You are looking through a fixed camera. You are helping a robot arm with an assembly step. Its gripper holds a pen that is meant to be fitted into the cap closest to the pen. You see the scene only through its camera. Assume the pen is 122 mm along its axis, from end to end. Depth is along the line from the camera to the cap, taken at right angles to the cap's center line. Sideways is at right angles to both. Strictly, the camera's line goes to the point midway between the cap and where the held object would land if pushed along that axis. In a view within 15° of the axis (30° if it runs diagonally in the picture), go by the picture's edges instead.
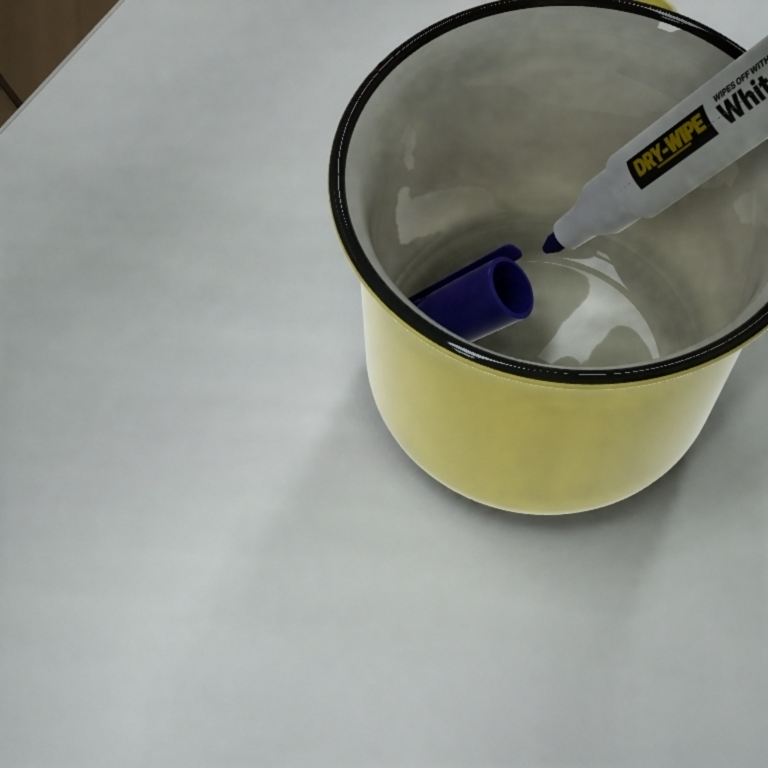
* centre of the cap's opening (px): (512, 287)
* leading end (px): (544, 250)
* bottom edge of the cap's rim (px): (524, 312)
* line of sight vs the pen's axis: 51 deg
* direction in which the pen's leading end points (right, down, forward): [-0.52, 0.37, 0.77]
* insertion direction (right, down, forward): [-0.66, 0.30, 0.68]
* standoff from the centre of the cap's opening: 13.1 mm
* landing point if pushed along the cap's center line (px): (501, 272)
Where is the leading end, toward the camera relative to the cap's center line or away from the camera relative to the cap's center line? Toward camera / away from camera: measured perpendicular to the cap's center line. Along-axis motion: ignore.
toward
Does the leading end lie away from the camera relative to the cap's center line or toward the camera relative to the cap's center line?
toward
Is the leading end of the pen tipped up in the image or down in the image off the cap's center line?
down
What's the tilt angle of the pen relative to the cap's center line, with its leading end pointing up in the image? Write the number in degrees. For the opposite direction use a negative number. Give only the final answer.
-7
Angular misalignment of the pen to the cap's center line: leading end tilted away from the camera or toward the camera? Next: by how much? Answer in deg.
7 deg away
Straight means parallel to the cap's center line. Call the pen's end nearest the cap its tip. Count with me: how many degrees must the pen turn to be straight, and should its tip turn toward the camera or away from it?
7 degrees, toward the camera.
